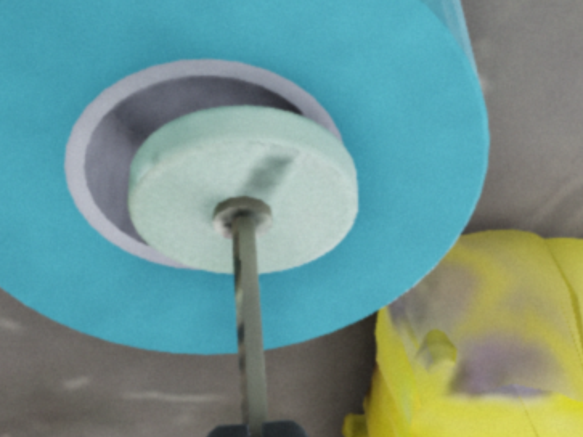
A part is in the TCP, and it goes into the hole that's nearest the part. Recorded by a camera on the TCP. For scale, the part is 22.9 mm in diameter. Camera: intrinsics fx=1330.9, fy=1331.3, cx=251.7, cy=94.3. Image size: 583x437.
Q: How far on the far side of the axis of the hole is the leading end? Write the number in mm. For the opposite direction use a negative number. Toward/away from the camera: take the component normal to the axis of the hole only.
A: -2
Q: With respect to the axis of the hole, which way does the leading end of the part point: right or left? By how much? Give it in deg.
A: right, 1°
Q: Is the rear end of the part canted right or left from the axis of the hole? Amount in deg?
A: left, 1°
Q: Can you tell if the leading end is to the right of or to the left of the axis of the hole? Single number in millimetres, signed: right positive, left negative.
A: 4
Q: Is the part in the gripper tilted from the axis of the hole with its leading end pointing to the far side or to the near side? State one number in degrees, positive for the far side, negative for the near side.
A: -11
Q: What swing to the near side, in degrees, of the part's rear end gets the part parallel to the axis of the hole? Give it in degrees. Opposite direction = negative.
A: 11
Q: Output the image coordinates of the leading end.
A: (243, 175)
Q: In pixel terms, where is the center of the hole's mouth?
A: (206, 171)
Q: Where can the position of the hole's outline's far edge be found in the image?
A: (206, 257)
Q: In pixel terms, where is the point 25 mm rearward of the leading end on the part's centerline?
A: (242, 399)
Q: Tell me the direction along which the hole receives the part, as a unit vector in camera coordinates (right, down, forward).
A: [-0.02, -0.62, 0.78]
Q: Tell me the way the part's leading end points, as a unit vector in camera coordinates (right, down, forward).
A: [0.00, -0.76, 0.65]
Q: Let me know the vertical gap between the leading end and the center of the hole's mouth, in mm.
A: 3 mm
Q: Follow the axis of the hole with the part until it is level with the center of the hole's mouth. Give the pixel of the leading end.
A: (242, 157)
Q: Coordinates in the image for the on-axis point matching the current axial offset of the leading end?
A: (205, 189)
